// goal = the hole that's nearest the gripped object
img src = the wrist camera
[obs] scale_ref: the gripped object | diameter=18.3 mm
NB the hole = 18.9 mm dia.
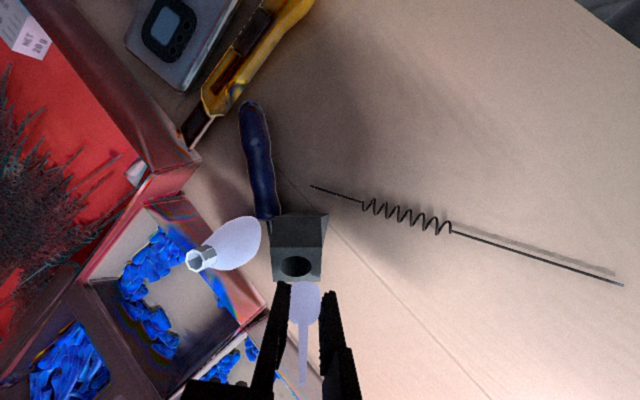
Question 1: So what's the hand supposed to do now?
Shift the gripped object 5.0 mm left and 2.1 mm away from the camera. Then slide it straight in.
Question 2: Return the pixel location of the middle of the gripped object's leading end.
(303, 291)
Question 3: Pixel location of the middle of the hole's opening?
(295, 266)
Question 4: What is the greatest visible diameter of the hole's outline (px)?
32 px
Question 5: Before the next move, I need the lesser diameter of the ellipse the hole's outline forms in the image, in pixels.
21 px
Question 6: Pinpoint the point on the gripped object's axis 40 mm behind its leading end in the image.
(302, 371)
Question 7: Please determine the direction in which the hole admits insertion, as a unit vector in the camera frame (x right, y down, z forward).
[-0.03, -0.60, 0.80]
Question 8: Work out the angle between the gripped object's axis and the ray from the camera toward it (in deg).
53°
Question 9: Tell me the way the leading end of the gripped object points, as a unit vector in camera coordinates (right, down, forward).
[-0.03, -0.58, 0.82]
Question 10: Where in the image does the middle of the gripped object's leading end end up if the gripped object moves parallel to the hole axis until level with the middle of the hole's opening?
(304, 264)
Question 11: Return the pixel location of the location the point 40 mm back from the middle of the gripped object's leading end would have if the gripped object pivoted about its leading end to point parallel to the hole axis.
(302, 372)
